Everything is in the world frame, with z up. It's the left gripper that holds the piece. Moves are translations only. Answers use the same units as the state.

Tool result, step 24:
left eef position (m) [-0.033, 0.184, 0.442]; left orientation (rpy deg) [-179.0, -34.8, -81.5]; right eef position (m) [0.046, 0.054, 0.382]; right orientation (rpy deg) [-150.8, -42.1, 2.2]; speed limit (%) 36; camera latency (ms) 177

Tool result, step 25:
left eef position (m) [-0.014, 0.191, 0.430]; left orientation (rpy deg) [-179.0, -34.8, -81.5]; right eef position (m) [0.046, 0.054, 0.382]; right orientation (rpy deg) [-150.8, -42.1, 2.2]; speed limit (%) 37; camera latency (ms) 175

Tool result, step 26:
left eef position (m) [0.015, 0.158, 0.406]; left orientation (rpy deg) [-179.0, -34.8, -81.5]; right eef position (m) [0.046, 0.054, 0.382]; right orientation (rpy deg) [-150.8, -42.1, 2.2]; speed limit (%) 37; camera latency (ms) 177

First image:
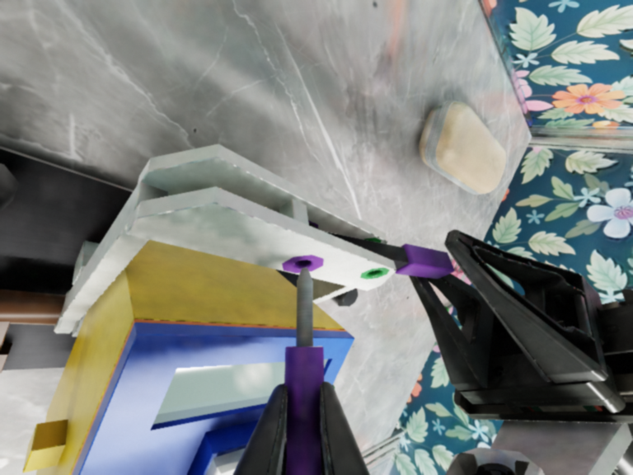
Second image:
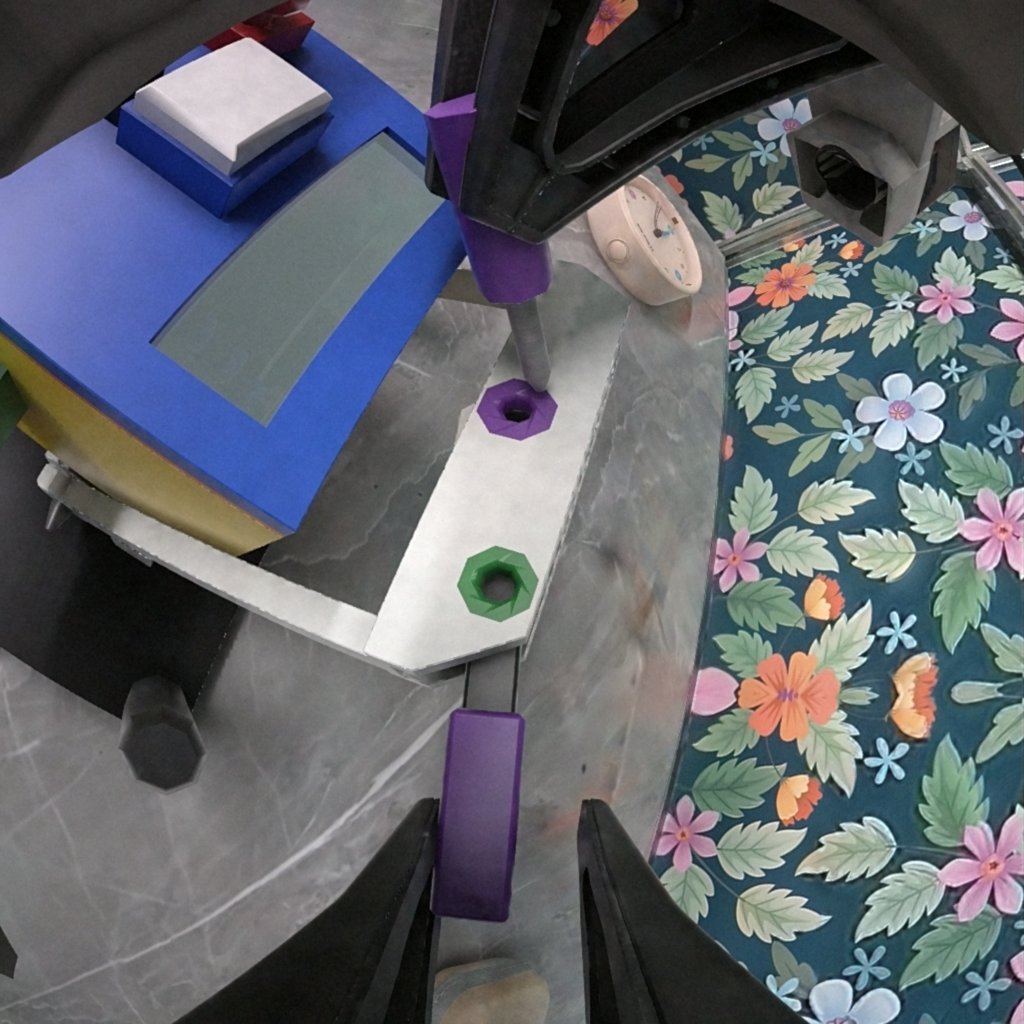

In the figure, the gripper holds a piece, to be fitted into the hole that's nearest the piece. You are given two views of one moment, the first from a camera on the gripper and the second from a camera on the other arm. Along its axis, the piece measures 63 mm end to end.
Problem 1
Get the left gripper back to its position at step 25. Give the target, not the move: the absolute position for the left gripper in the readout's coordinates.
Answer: [-0.014, 0.191, 0.430]
